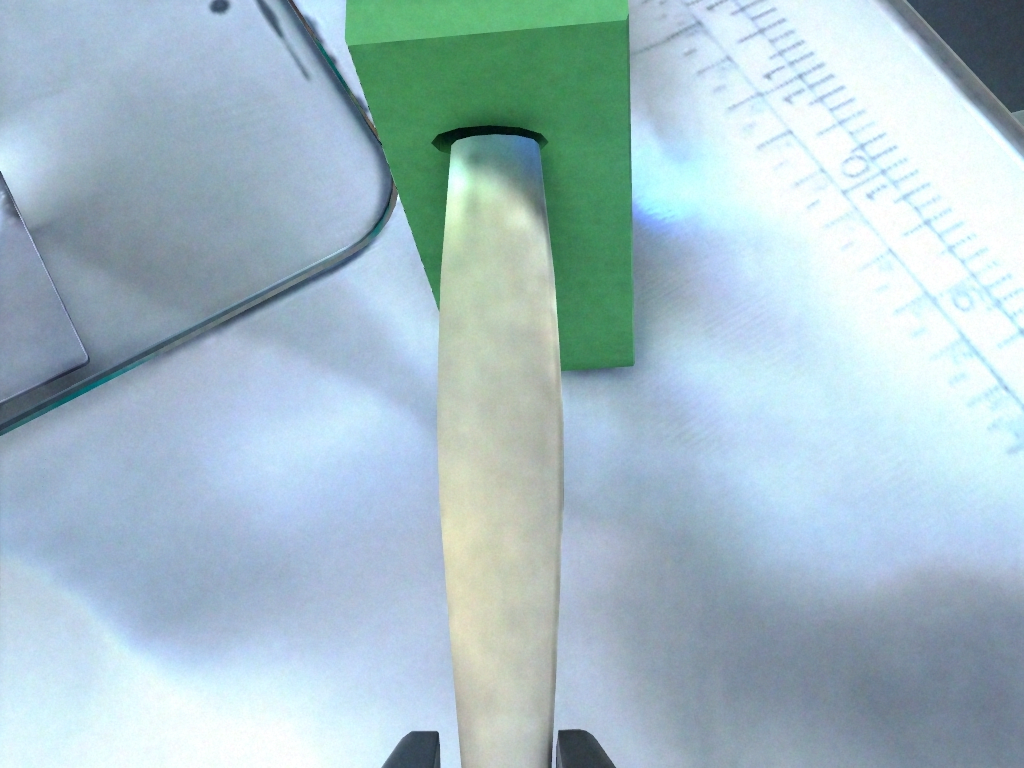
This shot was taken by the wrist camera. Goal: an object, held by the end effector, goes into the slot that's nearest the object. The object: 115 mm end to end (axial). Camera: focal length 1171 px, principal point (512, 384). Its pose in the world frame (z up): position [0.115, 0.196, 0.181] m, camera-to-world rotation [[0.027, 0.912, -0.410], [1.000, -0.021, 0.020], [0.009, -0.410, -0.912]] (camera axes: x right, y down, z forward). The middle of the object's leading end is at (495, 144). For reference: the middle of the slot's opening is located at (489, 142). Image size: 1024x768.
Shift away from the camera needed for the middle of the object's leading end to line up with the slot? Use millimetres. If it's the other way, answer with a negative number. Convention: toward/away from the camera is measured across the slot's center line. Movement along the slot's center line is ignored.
3
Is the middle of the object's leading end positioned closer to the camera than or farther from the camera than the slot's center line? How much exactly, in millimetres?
Closer, 3 mm
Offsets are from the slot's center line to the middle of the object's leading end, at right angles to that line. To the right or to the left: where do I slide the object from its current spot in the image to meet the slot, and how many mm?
To the left, 1 mm
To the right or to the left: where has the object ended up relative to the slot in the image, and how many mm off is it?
To the right, 1 mm
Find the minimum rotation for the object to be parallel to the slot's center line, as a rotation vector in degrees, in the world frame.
[0, 0, 0]
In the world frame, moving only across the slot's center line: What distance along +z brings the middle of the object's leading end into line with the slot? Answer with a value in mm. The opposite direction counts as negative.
-3
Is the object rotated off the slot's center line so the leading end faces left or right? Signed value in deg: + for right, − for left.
0
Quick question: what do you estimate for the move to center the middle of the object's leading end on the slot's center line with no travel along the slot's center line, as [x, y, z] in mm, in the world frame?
[0.0, -0.6, -3.3]
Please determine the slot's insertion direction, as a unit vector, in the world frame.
[-1.00, 0.00, 0.00]
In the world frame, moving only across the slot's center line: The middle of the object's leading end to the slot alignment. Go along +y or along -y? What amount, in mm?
-y, 1 mm
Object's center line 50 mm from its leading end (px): (502, 572)
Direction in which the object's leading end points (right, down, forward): [-0.02, -0.91, 0.41]
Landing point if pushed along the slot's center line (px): (494, 125)
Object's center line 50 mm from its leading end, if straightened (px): (506, 572)
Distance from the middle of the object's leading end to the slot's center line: 3 mm
